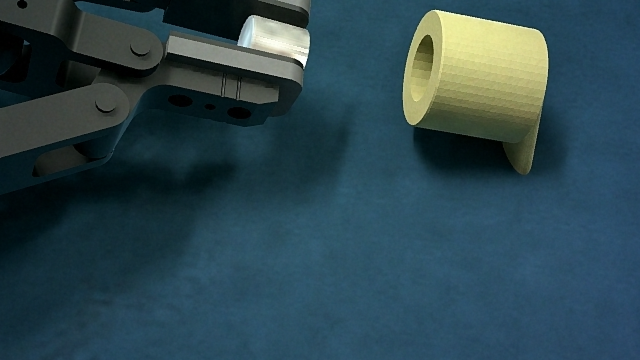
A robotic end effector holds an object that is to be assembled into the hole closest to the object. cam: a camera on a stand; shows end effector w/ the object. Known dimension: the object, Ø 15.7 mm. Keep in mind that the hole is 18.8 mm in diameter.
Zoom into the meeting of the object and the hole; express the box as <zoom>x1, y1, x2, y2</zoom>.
<zoom>250, 0, 520, 270</zoom>
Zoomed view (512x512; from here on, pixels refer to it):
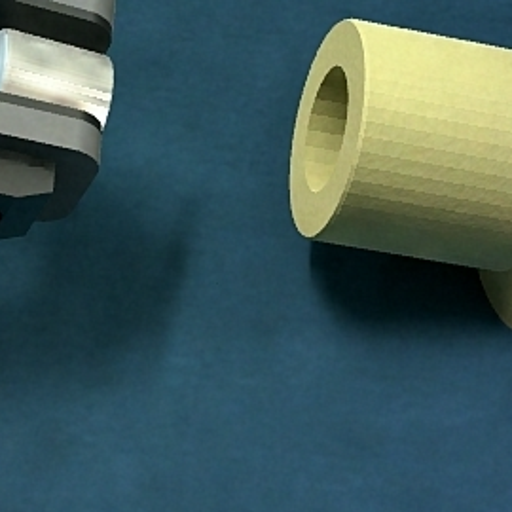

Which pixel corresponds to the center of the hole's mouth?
[325, 128]

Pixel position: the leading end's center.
[94, 108]

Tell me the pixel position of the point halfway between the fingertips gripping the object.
[42, 98]

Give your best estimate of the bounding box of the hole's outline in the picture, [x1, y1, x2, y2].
[304, 65, 348, 192]

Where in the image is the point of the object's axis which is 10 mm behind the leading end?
[30, 91]

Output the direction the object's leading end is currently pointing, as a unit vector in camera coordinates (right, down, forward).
[0.92, 0.21, 0.32]

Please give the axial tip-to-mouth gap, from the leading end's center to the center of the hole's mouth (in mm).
34

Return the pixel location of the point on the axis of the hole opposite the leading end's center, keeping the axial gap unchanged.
[103, 88]

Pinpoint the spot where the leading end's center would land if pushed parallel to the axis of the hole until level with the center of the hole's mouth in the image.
[313, 147]

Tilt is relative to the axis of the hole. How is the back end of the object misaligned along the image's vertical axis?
Tilted up

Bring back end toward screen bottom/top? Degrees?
Toward screen bottom, 4.6°

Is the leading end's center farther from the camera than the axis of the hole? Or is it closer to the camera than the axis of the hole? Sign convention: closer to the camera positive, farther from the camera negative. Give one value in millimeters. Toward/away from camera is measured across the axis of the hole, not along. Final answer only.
-4

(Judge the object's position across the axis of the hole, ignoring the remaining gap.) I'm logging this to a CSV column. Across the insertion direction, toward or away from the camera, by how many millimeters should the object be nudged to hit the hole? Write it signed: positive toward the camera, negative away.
4

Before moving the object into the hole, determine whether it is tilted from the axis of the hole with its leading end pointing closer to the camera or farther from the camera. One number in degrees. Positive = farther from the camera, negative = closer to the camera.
5.2

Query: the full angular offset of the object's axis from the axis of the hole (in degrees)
6.9
